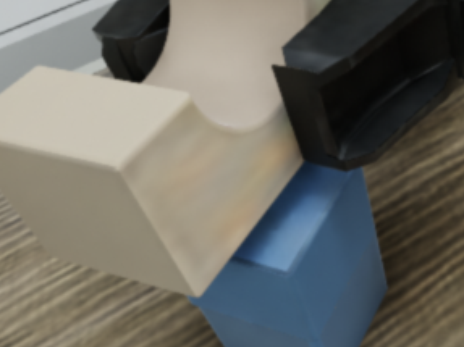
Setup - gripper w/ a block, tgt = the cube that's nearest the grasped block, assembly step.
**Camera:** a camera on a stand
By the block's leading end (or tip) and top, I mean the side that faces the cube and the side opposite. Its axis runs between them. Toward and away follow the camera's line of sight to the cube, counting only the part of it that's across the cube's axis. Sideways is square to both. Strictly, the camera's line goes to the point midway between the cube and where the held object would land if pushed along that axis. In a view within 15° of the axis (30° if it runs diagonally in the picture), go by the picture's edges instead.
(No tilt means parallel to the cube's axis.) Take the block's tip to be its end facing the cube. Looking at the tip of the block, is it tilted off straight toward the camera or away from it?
Toward
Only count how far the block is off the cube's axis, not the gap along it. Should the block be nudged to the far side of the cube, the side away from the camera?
No
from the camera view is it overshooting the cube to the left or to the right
to the left
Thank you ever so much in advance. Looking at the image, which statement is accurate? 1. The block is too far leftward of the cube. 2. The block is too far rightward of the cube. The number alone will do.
1
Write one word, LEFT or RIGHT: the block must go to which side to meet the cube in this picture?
RIGHT
